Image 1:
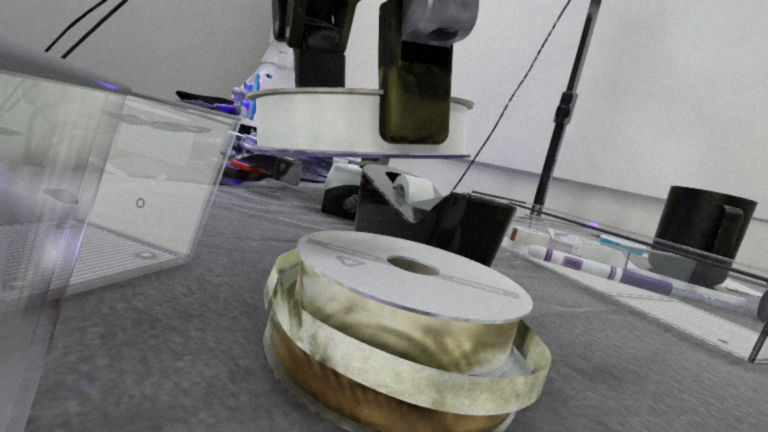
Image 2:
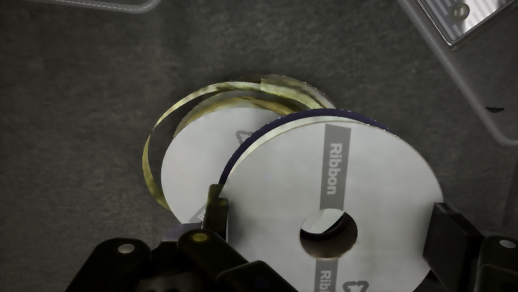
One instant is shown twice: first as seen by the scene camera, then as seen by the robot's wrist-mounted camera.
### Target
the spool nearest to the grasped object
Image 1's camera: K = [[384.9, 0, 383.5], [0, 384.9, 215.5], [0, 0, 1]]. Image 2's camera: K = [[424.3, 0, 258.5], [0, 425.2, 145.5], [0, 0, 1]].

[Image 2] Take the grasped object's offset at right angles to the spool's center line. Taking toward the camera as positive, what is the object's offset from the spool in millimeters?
11.7 mm
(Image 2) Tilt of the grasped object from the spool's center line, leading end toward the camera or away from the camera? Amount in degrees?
Away, 11°
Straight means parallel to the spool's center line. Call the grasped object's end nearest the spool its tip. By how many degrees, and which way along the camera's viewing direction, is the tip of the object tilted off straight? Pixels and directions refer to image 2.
11° away from the camera
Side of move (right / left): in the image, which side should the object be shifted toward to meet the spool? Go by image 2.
Left
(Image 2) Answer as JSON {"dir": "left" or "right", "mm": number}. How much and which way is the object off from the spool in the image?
{"dir": "right", "mm": 31.6}
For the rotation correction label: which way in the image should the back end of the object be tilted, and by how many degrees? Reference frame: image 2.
Left, 4°
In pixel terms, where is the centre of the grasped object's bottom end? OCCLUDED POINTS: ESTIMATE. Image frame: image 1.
(362, 153)
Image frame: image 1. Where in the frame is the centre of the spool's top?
(413, 264)
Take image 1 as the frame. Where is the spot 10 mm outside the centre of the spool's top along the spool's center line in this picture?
(420, 237)
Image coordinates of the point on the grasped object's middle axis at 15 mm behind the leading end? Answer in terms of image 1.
(363, 113)
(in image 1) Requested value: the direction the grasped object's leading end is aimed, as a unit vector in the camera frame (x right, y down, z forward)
[-0.04, 0.98, 0.20]
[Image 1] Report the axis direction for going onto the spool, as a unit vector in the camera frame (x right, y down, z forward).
[-0.23, 0.96, 0.15]
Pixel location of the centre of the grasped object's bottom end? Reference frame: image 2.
(318, 210)
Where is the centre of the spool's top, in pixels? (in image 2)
(246, 186)
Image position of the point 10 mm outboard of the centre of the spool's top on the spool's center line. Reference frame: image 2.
(244, 198)
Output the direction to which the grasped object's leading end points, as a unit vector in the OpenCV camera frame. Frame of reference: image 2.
[-0.04, -0.32, 0.95]
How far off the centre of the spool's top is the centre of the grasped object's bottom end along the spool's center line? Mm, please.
33.7 mm
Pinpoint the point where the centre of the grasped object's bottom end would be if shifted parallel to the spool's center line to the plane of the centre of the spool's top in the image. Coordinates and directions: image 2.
(312, 165)
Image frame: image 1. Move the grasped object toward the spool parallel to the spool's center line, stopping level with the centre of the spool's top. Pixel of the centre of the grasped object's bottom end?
(343, 235)
